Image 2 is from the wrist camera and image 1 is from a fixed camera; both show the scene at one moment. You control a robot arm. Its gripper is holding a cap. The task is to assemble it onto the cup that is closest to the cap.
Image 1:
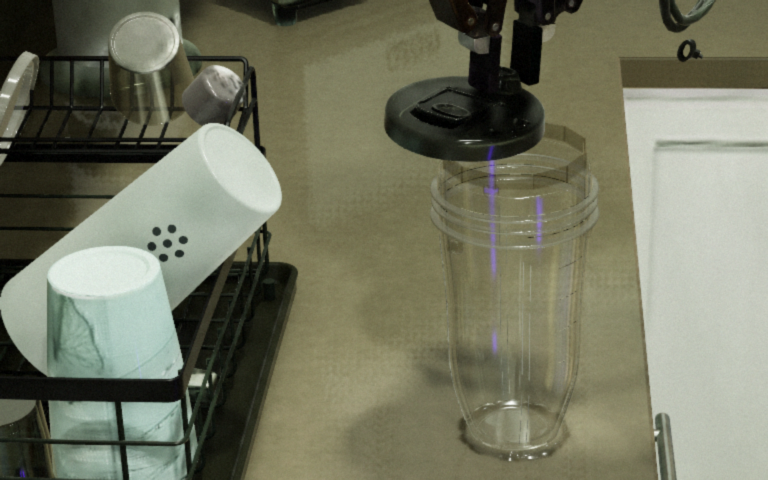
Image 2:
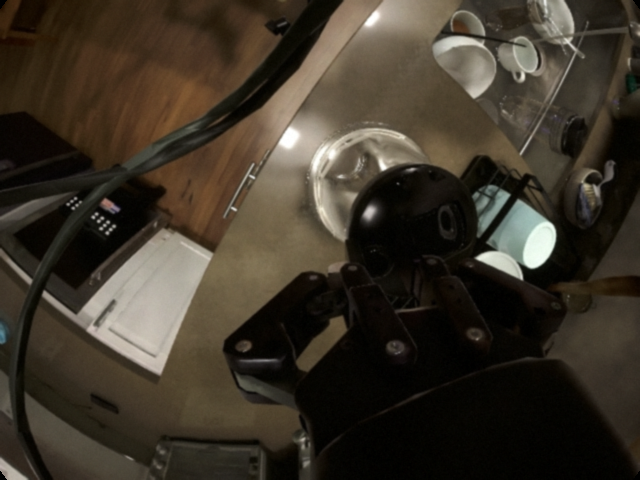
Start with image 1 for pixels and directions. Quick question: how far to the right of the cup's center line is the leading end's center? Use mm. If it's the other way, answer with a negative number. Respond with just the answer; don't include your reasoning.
-30

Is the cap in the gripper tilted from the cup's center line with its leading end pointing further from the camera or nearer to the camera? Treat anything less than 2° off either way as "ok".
further

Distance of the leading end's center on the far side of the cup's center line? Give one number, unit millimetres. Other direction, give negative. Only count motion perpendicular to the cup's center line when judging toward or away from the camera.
7

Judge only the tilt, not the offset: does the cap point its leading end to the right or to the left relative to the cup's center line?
left
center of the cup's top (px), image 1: [514, 145]
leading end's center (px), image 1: [464, 126]
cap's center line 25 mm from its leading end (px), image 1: [465, 89]
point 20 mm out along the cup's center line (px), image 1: [514, 115]
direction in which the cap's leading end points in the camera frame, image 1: [-0.01, 0.88, 0.48]
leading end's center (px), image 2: [412, 230]
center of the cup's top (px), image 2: [382, 197]
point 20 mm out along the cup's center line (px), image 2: [390, 205]
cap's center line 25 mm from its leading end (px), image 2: [426, 243]
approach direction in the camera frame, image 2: [-0.05, -0.41, 0.91]
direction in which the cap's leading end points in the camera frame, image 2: [-0.04, -0.35, 0.94]
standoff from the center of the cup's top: 10 mm
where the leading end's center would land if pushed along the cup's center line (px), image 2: [408, 225]
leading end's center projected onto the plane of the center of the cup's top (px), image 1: [464, 141]
